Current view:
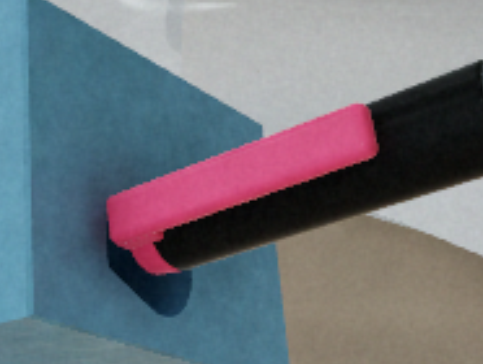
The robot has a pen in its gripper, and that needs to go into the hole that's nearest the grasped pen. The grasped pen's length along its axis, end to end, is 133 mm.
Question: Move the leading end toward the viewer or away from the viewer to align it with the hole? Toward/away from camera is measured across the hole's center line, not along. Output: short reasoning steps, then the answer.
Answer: Leading end at (138, 233), hole at (150, 252)
Gap along the axis ≈ 2.3 mm
Pushed straight in, it lands at (123, 237)
Its miss has a component of 22.4 px toward the viewer
Scale that way ≈ 4.34 px/mm
Offset = 22.4 / 4.34 = 5.2 mm
=> away
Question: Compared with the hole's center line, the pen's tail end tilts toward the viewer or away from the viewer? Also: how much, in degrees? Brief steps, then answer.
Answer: If it were straight, the pen would be seen about 57° from end-on
It's seen about 59° from end-on
Its tail end leans 59 - 57 = 2° away from the viewer, so its leading end points toward the viewer
=> 2° away
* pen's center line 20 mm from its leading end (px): (282, 182)
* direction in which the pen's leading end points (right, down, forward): [-0.74, 0.34, 0.58]
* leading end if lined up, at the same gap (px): (166, 248)
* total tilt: 4°
